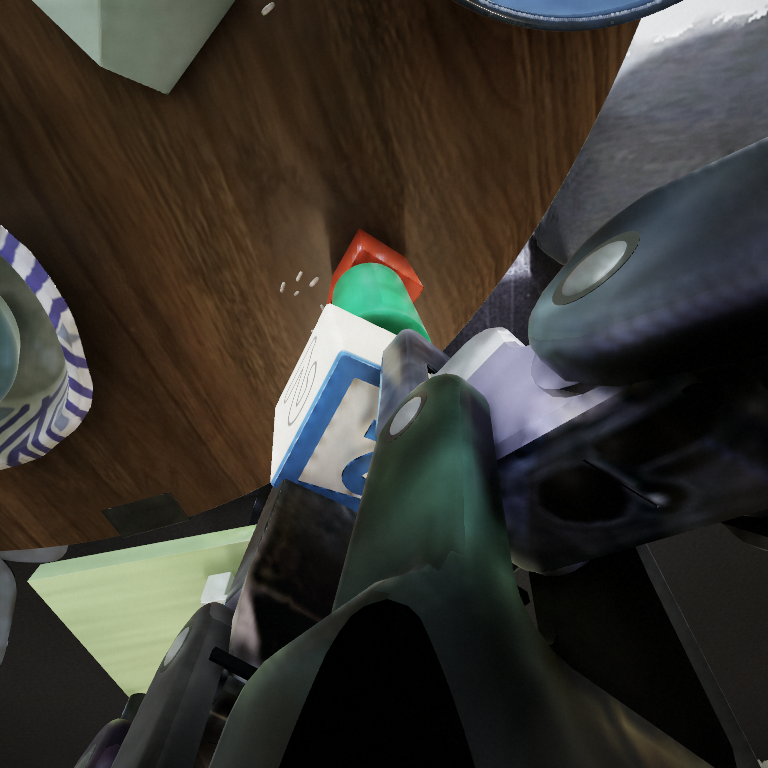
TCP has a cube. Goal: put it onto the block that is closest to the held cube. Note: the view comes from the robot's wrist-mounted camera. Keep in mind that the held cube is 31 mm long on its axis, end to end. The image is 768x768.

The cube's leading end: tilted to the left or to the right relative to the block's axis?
left
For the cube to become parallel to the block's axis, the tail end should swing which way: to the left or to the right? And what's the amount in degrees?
left, 7°
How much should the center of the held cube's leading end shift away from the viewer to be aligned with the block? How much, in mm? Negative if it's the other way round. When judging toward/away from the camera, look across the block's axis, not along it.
-1.6
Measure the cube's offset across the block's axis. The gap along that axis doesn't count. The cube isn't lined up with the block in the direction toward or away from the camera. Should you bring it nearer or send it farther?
Nearer
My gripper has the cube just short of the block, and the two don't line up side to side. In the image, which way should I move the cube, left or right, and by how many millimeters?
Right, 6.9 mm
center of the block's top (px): (380, 364)
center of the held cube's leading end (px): (355, 380)
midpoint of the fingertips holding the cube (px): (383, 426)
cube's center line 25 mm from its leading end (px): (372, 433)
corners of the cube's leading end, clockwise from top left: (327, 301), (435, 352), (378, 445), (274, 408)
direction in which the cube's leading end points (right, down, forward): [-0.20, -0.44, 0.88]
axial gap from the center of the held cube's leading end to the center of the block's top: 4.9 mm
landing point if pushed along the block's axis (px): (355, 371)
